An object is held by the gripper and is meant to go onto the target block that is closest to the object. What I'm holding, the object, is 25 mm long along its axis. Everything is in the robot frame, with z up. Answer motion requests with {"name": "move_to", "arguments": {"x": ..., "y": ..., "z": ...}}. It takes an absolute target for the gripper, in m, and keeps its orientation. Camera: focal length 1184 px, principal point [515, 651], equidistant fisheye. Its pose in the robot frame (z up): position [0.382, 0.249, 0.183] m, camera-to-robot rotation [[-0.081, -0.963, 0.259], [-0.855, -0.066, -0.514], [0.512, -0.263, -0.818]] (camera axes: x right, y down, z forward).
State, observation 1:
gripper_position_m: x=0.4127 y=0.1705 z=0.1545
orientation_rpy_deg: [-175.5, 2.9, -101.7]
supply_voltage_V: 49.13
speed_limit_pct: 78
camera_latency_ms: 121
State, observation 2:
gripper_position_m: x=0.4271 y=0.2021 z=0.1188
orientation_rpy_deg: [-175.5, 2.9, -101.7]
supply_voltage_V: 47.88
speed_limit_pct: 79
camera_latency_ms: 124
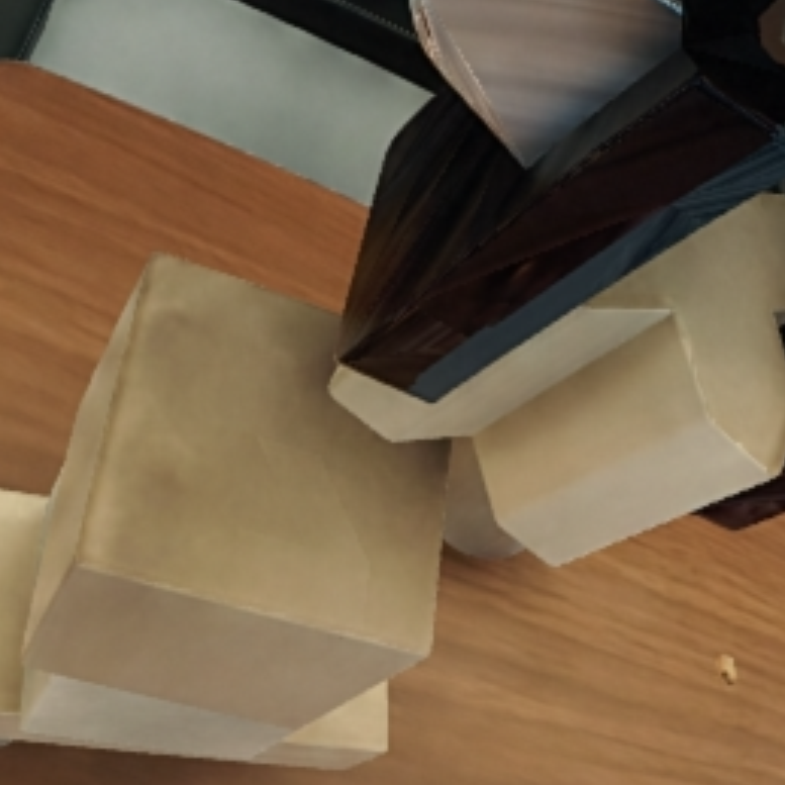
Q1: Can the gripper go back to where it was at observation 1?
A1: {"name": "move_to", "arguments": {"x": 0.4127, "y": 0.1705, "z": 0.1545}}
